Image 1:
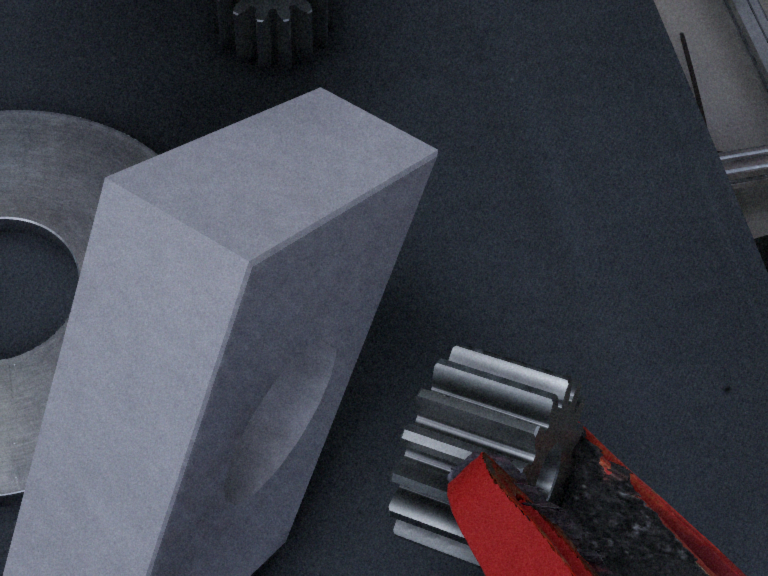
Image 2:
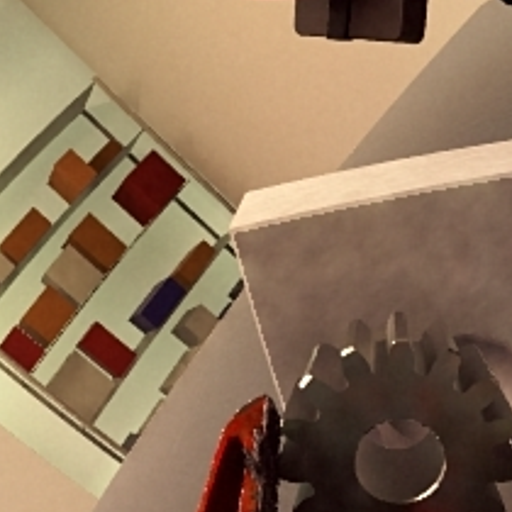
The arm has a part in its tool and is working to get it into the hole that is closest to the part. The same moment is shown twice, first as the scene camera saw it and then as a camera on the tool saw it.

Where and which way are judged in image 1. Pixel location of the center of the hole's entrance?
(282, 420)
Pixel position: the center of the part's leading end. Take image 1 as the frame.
(434, 441)
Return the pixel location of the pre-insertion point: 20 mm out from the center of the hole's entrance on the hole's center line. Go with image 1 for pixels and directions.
(353, 464)
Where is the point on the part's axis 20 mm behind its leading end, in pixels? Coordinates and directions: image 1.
(524, 472)
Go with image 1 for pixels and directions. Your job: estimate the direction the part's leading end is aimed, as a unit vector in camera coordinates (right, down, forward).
[-0.89, -0.27, 0.38]
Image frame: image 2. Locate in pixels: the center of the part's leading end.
(396, 414)
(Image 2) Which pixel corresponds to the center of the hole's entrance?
(459, 409)
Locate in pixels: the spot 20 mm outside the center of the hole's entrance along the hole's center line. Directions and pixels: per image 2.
(472, 452)
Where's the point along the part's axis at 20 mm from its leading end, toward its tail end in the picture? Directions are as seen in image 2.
(399, 451)
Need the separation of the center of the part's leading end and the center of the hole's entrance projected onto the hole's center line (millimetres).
38 mm
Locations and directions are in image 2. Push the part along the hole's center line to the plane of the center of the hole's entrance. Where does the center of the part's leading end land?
(384, 331)
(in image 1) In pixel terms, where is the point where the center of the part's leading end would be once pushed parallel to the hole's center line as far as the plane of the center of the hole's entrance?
(282, 350)
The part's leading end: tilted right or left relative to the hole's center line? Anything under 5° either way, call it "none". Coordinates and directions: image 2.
none
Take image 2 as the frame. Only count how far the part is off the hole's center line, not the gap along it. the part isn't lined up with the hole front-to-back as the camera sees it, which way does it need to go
back, away from the camera
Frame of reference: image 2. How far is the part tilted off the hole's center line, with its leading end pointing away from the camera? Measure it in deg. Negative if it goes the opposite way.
15
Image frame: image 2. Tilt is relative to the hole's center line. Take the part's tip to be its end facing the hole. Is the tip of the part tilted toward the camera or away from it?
away
